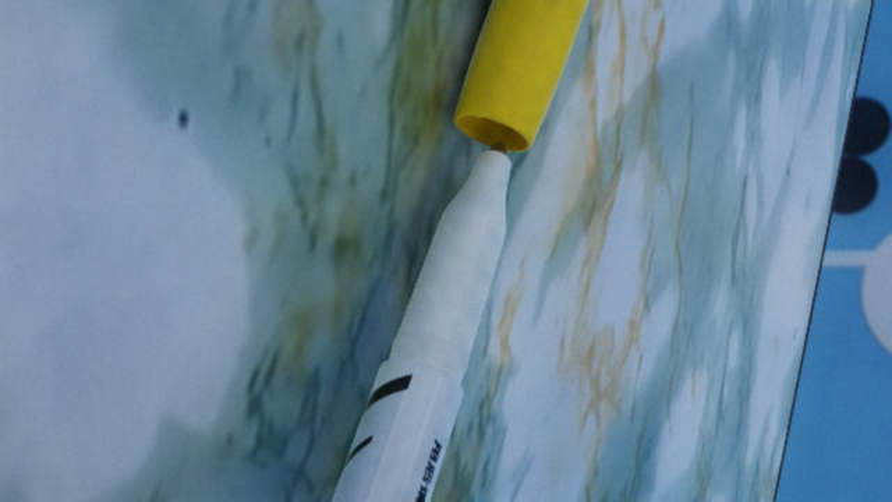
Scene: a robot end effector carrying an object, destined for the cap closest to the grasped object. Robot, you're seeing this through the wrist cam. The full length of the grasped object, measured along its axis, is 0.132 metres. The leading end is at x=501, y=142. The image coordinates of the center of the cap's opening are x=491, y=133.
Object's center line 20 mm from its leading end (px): x=455, y=281
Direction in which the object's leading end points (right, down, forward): [0.30, -0.86, 0.41]
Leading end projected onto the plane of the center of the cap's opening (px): x=502, y=138
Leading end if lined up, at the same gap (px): x=490, y=138
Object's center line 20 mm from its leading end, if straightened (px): x=448, y=288
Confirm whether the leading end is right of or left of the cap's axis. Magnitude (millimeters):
1.5 mm right
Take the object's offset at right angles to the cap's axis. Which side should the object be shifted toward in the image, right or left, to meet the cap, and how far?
Left, 1.5 mm
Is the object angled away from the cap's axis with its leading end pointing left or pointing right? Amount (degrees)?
1° left
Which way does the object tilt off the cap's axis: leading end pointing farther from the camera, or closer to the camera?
Farther
